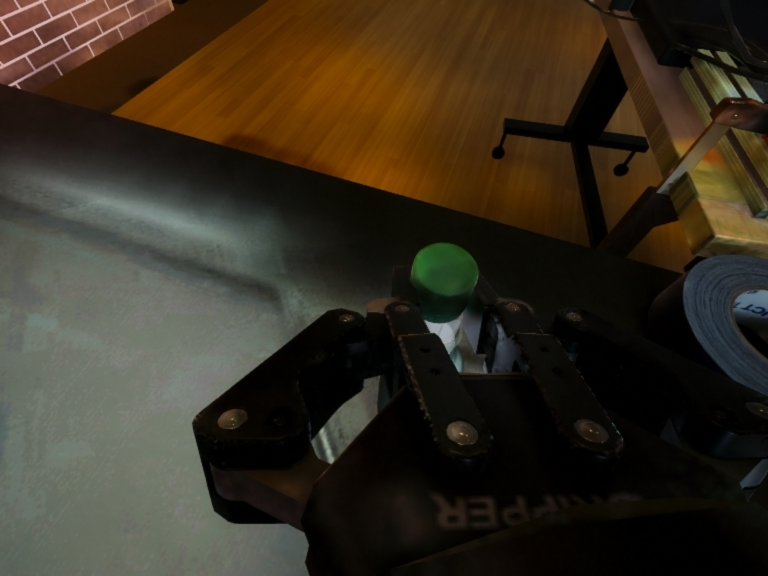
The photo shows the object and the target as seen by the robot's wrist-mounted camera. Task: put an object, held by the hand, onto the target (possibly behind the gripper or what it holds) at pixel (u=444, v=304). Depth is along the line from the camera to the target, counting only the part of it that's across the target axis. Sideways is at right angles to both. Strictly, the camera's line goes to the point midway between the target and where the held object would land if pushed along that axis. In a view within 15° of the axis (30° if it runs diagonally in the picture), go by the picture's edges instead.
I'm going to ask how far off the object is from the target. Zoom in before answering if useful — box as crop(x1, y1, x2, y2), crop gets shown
crop(400, 240, 520, 360)
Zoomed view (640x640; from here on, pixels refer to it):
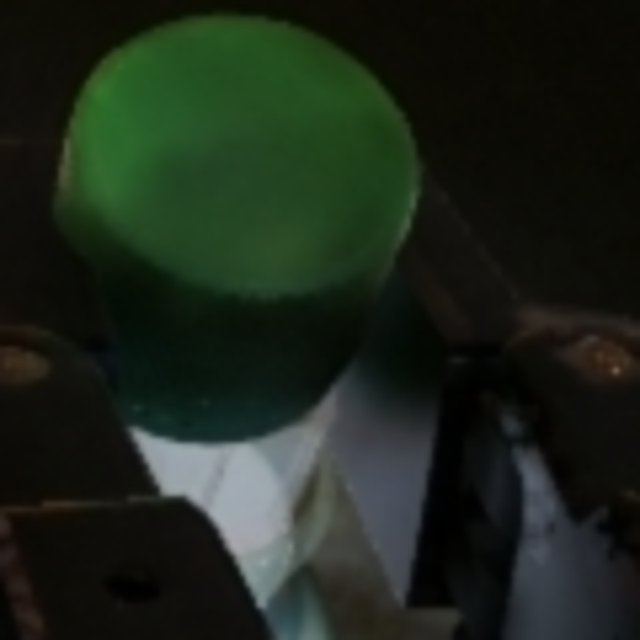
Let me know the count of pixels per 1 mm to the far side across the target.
10.3
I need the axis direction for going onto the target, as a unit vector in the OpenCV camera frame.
[-0.05, 0.55, 0.83]
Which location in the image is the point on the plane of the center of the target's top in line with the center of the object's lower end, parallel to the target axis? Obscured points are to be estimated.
(189, 328)
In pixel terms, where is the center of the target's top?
(236, 344)
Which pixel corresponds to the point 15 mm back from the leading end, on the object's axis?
(227, 205)
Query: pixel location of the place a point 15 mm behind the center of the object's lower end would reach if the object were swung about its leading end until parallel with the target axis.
(230, 201)
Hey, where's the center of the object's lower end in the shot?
(195, 308)
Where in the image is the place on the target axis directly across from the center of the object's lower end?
(243, 324)
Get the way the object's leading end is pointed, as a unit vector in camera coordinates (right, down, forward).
[-0.04, 0.53, 0.85]
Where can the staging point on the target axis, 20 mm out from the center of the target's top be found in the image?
(287, 203)
